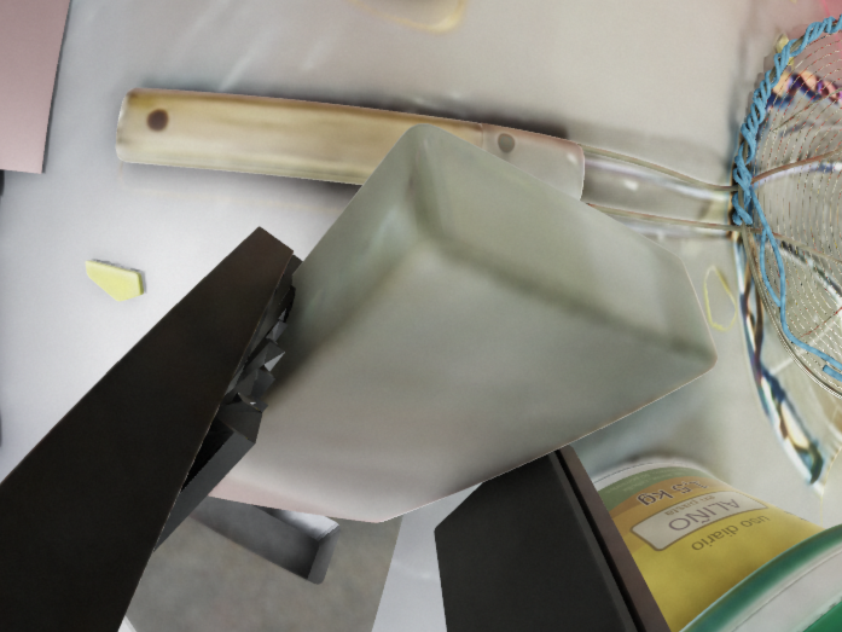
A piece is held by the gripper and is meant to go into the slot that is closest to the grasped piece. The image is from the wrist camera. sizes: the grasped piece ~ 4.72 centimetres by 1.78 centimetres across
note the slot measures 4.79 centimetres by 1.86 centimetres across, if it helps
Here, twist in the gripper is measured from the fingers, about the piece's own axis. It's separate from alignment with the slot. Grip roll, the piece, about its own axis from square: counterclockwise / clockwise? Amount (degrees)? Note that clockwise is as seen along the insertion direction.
Counterclockwise, 21°
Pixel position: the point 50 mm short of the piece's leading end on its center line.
(422, 376)
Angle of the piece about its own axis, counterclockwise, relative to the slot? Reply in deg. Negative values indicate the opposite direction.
22
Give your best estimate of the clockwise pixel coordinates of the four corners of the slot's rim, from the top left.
(177, 430), (342, 525), (321, 587), (141, 487)
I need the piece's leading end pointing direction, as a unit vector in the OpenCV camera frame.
[-0.51, 0.53, 0.68]
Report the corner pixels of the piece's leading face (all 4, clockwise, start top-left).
(179, 405), (375, 451), (376, 525), (167, 489)
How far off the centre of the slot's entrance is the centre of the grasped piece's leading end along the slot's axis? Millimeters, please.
23.3 mm
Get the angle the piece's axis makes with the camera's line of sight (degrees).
28°
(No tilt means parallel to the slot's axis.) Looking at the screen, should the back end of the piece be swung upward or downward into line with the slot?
upward
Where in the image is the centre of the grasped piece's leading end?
(280, 470)
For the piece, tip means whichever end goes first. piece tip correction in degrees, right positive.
2
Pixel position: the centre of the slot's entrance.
(246, 509)
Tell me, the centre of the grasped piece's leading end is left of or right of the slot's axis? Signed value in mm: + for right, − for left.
-0.6
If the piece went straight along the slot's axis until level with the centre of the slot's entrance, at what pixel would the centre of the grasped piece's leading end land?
(243, 510)
